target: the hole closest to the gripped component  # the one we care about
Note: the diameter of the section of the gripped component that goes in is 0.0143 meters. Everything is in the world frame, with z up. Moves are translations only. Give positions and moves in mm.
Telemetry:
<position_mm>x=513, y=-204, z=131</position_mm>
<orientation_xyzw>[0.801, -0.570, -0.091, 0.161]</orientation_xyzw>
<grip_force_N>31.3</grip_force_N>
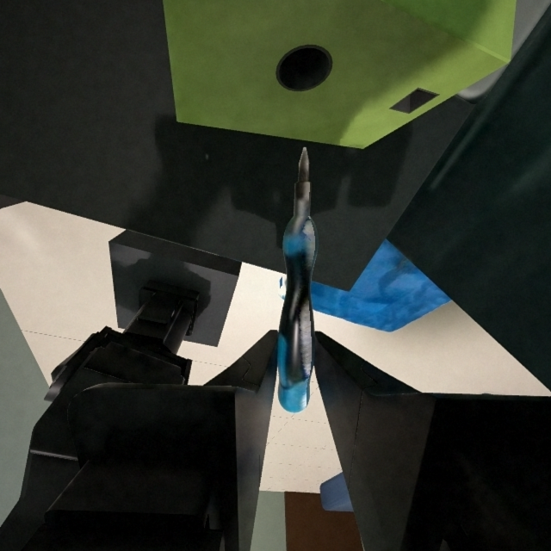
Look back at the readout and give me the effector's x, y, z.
x=513, y=-204, z=131
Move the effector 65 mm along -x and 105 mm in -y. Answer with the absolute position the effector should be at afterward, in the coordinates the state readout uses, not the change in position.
x=448, y=-309, z=131
